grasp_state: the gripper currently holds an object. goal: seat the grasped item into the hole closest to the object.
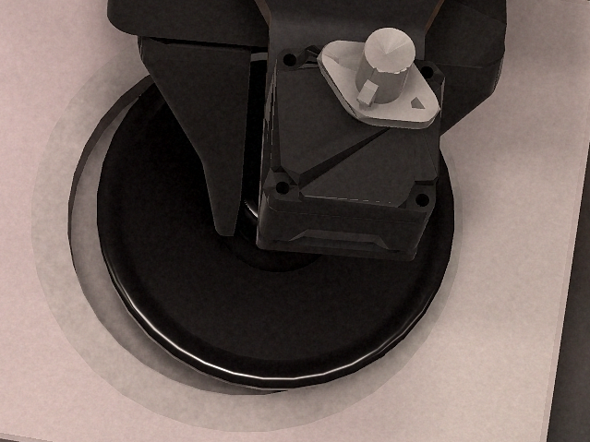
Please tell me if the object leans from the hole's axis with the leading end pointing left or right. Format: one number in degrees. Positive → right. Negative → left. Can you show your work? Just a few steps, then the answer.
Leading end at (275, 214)
10 mm back along its center line: (279, 203)
If it were straight, that would be at (275, 203)
The difference has a component of 4.3 px right
At about 4.8 px/mm, that's 4.3 / 4.8 = 0.9 mm
Its back end leans asin(0.9 / 10) = 5° that way, so its leading end points left
Answer: -5
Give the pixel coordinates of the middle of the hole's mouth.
(247, 217)
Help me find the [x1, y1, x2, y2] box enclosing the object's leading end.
[96, 43, 451, 390]
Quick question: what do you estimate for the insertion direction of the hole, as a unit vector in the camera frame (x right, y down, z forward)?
[-0.01, 0.23, 0.97]
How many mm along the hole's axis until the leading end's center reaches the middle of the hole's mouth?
Unclear from nearly end-on: roughly 0 to 10 mm. A look from the side would help.
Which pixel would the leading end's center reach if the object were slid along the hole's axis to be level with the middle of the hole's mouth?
(275, 217)
